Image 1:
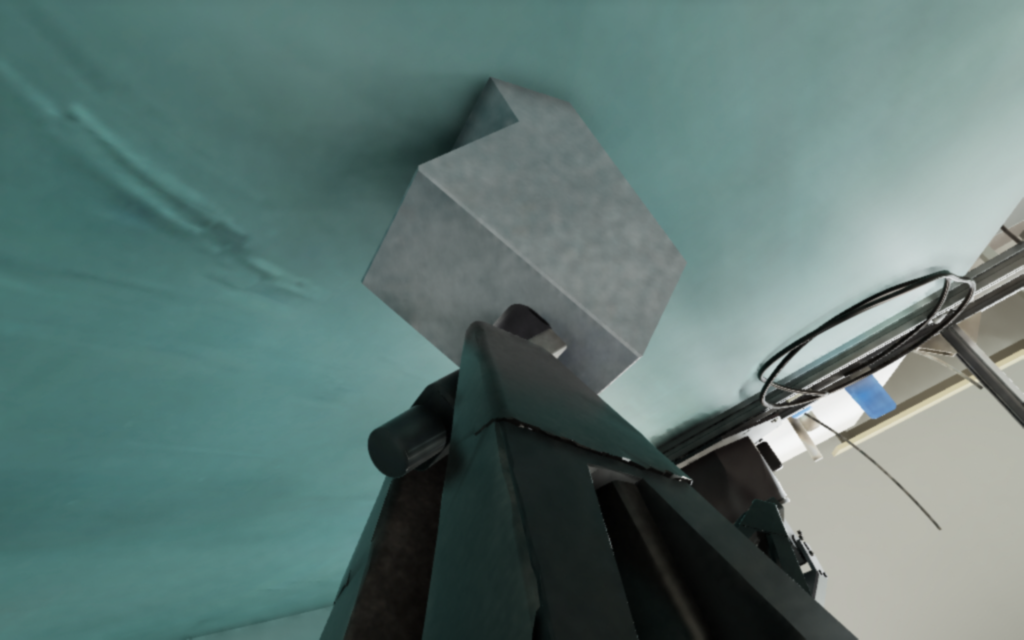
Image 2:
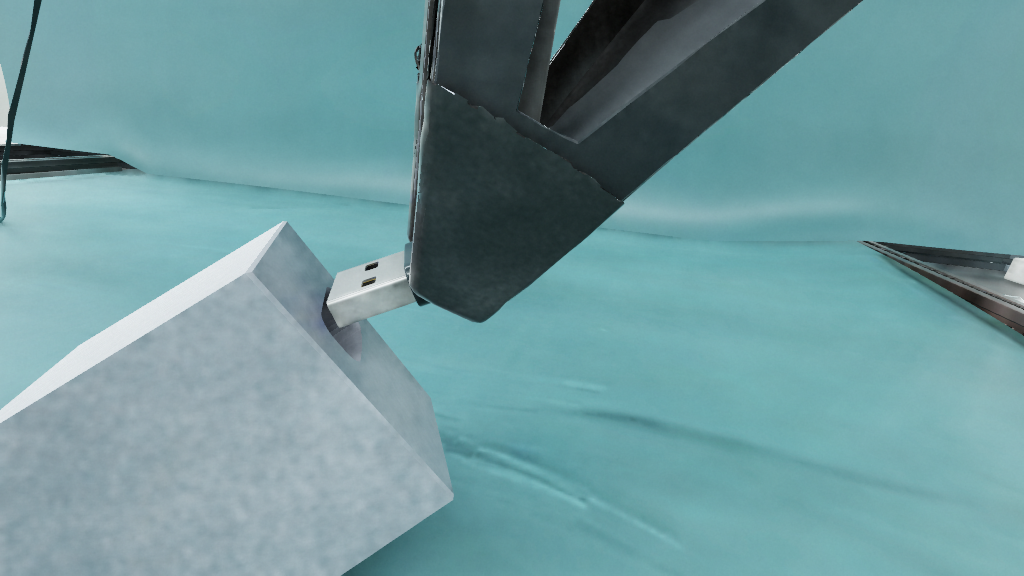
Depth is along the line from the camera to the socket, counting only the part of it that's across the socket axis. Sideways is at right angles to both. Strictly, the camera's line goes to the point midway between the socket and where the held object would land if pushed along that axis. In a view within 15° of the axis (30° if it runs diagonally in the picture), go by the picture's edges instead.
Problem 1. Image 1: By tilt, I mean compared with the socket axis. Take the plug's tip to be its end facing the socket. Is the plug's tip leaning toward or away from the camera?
It's leaning away from the camera.
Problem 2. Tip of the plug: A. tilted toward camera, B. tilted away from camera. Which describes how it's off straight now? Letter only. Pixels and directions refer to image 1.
B
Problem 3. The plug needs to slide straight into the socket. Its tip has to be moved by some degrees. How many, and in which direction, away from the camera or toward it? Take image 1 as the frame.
7 degrees, toward the camera.
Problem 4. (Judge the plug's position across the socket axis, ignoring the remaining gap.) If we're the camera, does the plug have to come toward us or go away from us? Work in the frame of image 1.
away from us
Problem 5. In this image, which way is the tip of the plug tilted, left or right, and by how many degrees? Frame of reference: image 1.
Right, 12 degrees
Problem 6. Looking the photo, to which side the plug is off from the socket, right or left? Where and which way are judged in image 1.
Right
